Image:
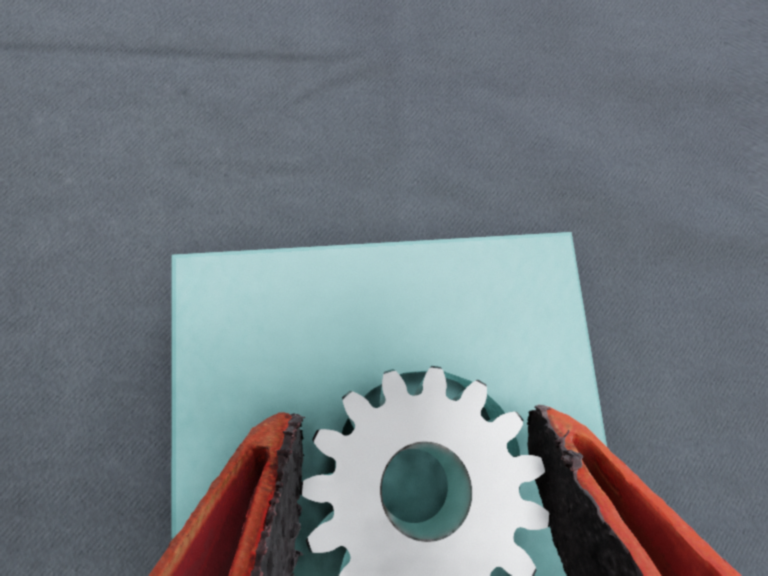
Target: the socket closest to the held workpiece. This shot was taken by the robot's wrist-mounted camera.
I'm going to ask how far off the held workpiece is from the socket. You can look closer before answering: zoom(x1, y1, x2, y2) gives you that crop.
zoom(280, 216, 640, 576)
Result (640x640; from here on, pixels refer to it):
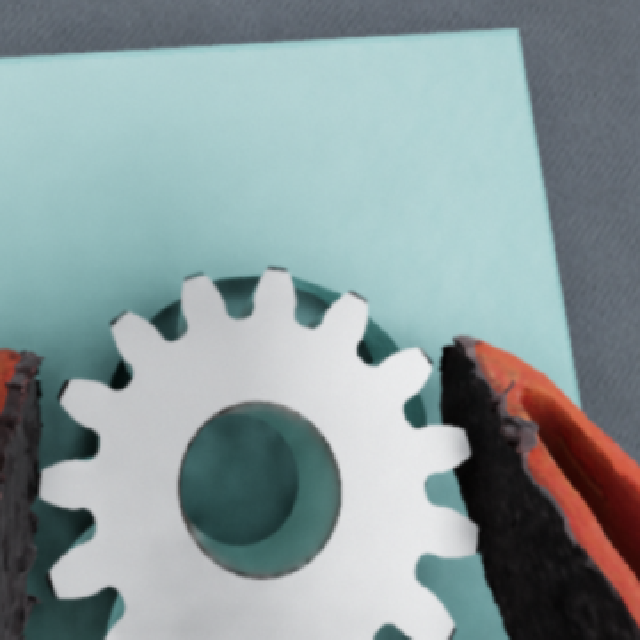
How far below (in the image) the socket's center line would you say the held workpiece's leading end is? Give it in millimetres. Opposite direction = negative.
3.4
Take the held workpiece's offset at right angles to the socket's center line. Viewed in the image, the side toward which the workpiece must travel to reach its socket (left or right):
Right
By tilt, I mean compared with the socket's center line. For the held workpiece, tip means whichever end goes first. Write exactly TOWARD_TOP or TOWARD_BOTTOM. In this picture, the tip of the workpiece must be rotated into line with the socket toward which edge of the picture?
TOWARD_TOP
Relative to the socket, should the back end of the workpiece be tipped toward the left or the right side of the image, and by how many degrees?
Toward the right side, 3.3 degrees
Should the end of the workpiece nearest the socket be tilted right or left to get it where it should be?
left
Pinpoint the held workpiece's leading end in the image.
x=237, y=478
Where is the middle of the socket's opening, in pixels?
x=266, y=442
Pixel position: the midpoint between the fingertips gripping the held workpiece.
x=240, y=392
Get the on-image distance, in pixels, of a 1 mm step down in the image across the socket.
8.2
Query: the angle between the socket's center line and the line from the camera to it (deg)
13.4°
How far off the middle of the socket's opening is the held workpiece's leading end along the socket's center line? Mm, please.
Unclear from nearly end-on: roughly 0 to 6 mm. A look from the side would settle it.
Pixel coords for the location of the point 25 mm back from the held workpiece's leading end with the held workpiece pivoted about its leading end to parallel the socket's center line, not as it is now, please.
x=275, y=532
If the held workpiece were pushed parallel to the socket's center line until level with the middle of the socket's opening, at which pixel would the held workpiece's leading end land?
x=232, y=471
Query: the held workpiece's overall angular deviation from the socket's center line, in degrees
9.8°
